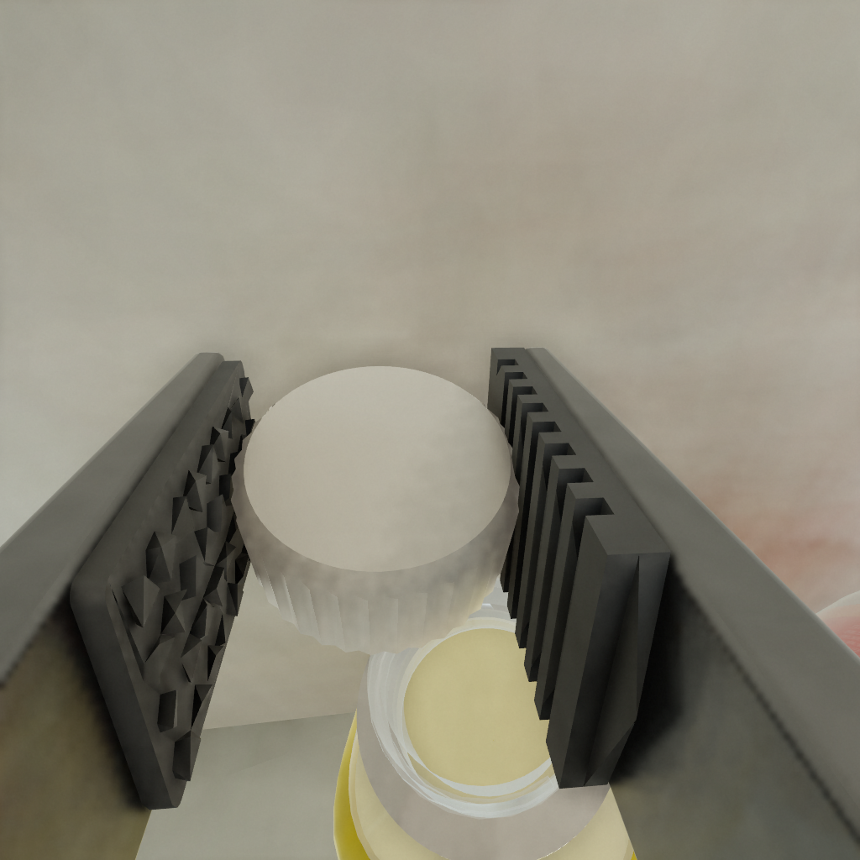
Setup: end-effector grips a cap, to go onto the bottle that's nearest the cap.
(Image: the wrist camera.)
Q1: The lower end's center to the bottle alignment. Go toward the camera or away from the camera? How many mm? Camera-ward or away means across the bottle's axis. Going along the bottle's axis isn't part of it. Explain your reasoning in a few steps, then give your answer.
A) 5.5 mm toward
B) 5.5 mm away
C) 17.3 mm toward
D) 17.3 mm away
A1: Lower end at [381, 533], bottle at [477, 669]
Gap along the axis ≈ 5.9 mm
Pushed straight on, it lands at [390, 555]
Its miss has a component of 136.2 px away from the camera
Scale that way ≈ 7.87 px/mm
Offset = 136.2 / 7.87 = 17.3 mm
=> C

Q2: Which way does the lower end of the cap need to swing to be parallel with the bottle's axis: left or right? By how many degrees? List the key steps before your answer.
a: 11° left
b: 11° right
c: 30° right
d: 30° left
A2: Lower end at [381, 533]
10 mm back along its center line: [380, 483]
If it were straight, that would be at [362, 487]
The difference has a component of 17.7 px right
At about 9.2 px/mm, that's 17.7 / 9.2 = 1.9 mm
Its top leans asin(1.9 / 10) = 11° that way, so its lower end points left
=> b
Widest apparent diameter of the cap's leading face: 251 px
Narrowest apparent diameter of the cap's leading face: 216 px
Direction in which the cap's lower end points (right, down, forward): [-0.05, 0.68, 0.73]
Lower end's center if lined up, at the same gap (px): [473, 651]
